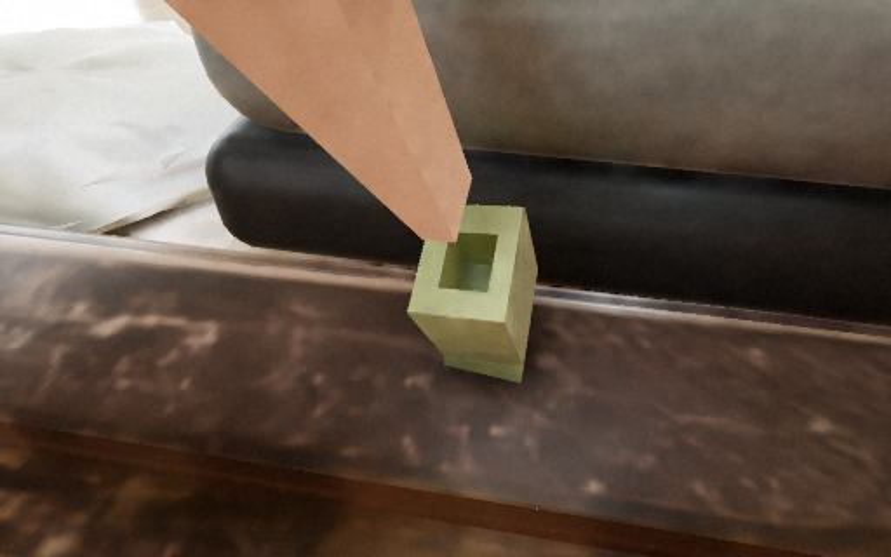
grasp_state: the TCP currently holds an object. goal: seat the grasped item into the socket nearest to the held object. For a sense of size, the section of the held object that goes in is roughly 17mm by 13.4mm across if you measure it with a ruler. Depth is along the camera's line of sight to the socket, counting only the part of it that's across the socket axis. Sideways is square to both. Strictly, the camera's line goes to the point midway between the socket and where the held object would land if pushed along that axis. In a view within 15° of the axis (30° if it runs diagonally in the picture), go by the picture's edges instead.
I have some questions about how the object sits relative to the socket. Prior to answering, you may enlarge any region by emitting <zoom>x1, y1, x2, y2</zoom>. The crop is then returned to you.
<zoom>320, 0, 660, 340</zoom>
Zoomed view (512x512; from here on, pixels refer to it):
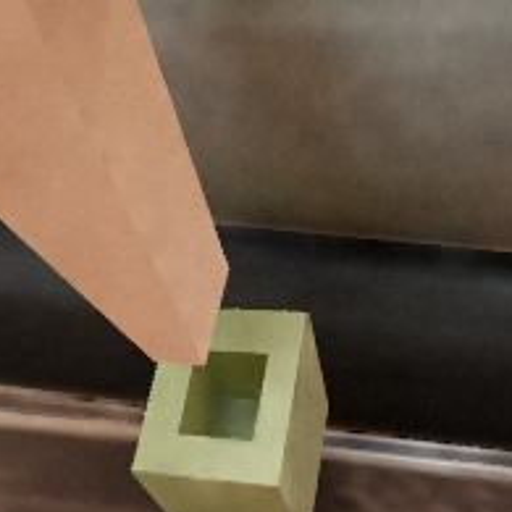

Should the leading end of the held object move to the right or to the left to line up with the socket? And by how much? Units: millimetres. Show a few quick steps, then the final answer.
Leading end at [192, 315], socket at [223, 393]
Gap along the axis ≈ 27.2 mm
Pushed straight in, it lands at [227, 392]
Its miss has a component of 4.2 px to the right
Scale that way ≈ 5.37 px/mm
Offset = 4.2 / 5.37 = 0.8 mm
So: 0.8 mm left

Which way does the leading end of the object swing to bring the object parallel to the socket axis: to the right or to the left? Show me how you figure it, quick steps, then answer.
Leading end at [192, 315]
50 mm back along its center line: [29, 74]
If it were straight, that would be at [73, 53]
The difference has a component of 49.0 px to the left
At about 9.85 px/mm, that's 49.0 / 9.85 = 5.0 mm
Its rear end leans asin(5.0 / 50) = 6° that way, so its leading end points to the right
So: left

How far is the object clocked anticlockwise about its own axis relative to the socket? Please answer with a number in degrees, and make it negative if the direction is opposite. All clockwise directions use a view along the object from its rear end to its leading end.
-3

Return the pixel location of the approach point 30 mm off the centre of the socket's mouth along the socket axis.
[183, 307]

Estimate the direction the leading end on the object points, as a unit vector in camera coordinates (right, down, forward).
[0.34, 0.38, 0.86]
